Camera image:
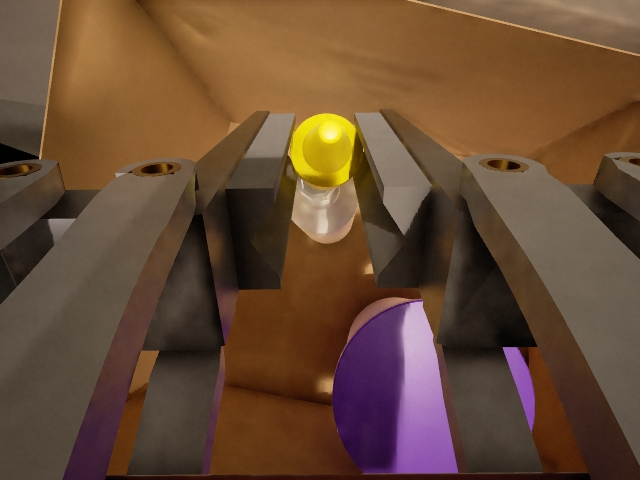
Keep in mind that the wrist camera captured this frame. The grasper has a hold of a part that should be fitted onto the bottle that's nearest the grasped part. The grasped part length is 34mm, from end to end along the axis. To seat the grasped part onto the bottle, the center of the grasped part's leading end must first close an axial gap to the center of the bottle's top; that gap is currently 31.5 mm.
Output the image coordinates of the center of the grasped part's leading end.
[325, 156]

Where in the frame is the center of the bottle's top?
[316, 179]

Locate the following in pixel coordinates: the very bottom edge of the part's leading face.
[325, 190]

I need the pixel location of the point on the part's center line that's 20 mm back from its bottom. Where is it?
[327, 143]

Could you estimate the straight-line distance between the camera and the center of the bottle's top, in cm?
15.0 cm

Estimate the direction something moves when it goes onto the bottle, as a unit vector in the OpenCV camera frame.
[0.06, 0.06, 1.00]

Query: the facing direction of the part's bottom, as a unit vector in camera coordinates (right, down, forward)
[-0.02, -0.05, 1.00]

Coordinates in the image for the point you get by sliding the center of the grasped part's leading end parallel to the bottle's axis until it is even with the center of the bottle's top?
[328, 179]

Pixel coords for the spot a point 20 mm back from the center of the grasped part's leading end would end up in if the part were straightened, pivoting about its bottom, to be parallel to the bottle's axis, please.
[322, 134]

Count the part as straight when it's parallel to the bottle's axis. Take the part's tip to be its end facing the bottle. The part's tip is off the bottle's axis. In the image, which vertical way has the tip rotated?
Up

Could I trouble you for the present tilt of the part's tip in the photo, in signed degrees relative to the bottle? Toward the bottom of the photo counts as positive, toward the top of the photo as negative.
-7°

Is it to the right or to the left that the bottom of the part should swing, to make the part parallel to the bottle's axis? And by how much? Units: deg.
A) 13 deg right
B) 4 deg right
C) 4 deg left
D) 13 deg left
B

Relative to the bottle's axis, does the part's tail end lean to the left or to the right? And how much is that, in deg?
4 deg right

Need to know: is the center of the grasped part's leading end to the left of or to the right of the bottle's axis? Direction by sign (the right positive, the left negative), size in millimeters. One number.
4.8

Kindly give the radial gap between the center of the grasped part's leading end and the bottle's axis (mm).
4.8
